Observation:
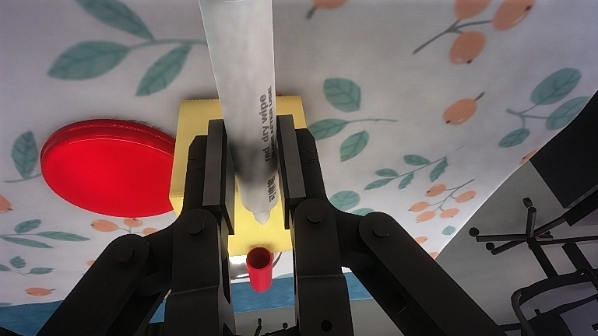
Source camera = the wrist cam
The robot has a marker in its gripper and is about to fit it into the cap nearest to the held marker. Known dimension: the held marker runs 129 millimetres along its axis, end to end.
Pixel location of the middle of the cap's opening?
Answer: (259, 258)

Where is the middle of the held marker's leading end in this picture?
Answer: (263, 222)

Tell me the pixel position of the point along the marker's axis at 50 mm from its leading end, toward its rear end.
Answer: (256, 165)

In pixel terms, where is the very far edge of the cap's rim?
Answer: (258, 247)

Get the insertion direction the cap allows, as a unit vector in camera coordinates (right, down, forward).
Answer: [-0.05, 0.63, 0.78]

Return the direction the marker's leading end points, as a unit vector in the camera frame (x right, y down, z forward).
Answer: [-0.03, 0.59, 0.81]

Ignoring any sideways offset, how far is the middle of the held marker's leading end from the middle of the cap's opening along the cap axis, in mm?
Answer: 34 mm

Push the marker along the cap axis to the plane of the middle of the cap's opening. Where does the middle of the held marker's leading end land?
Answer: (264, 251)

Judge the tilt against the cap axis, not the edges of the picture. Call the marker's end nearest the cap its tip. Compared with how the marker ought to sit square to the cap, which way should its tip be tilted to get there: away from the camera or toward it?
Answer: Toward it

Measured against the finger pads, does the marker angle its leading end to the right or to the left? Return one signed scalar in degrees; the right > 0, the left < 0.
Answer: 0

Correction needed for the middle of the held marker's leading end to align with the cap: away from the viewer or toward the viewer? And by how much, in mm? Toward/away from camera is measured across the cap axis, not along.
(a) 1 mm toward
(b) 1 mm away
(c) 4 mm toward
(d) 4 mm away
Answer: c

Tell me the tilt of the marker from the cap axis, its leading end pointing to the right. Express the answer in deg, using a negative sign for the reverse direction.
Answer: 2

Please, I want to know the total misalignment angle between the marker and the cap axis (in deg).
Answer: 3°
